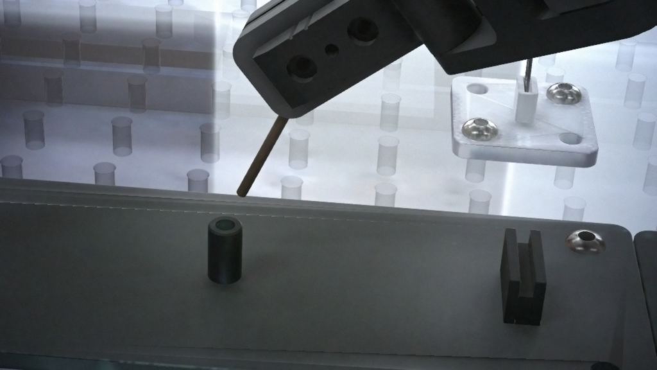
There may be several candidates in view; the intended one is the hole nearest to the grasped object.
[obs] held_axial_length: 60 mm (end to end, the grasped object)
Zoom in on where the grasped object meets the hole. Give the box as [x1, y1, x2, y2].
[140, 90, 340, 290]
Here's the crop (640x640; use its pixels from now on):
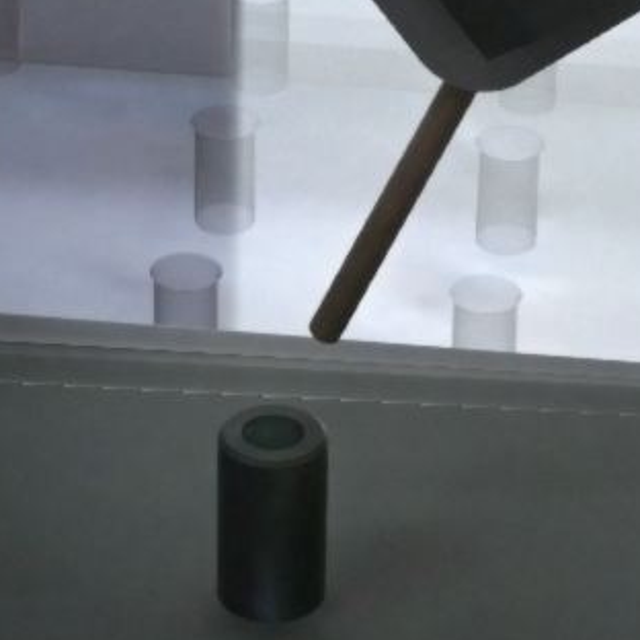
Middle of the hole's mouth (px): (273, 432)
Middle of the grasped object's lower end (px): (323, 334)
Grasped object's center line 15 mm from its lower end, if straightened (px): (326, 154)
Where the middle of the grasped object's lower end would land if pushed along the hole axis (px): (322, 382)
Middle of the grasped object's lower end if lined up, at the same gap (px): (273, 383)
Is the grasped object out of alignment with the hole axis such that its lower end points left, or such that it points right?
Left
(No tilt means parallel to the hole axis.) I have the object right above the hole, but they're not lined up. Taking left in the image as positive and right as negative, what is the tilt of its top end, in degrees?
-23°
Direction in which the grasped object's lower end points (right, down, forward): [-0.44, 0.74, 0.52]
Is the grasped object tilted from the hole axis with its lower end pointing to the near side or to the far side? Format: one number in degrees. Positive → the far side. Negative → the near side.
4
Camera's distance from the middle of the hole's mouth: 33.8 cm
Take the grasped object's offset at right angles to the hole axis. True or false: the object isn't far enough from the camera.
False
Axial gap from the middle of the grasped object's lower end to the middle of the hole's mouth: 4.2 mm
